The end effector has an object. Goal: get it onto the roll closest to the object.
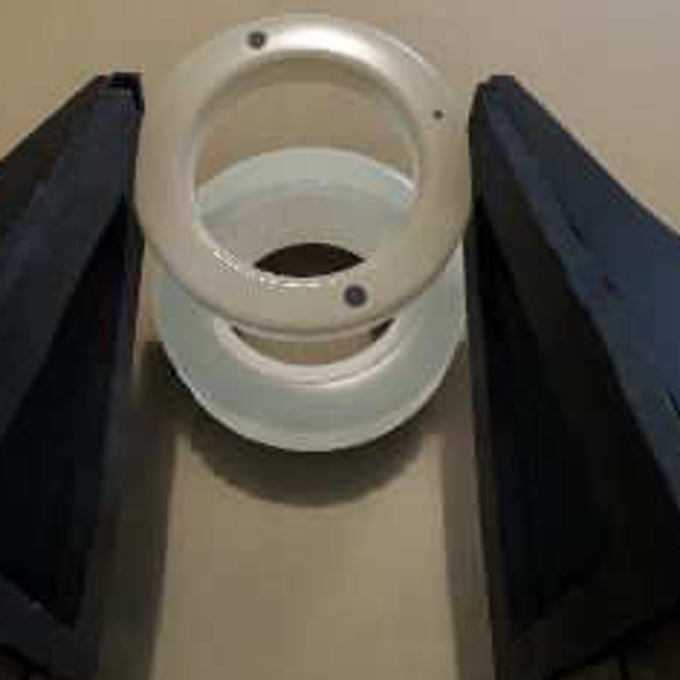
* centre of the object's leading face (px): (304,184)
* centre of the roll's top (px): (309,277)
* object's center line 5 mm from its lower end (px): (303,171)
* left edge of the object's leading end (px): (142,188)
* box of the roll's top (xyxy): [153, 144, 467, 429]
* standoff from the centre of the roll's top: 20.7 mm
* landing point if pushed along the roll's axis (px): (307,252)
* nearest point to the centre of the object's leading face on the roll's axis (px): (306,213)
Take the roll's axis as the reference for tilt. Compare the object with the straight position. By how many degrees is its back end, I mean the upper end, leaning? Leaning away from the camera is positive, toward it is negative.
-10°
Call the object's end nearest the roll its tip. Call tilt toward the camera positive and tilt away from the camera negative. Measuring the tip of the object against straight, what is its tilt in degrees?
-10°
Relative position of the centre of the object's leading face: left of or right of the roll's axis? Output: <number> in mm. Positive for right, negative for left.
-0.1
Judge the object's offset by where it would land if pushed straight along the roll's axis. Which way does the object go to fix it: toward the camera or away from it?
Toward the camera, 3.9 mm.
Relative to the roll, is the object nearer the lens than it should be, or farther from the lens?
Farther
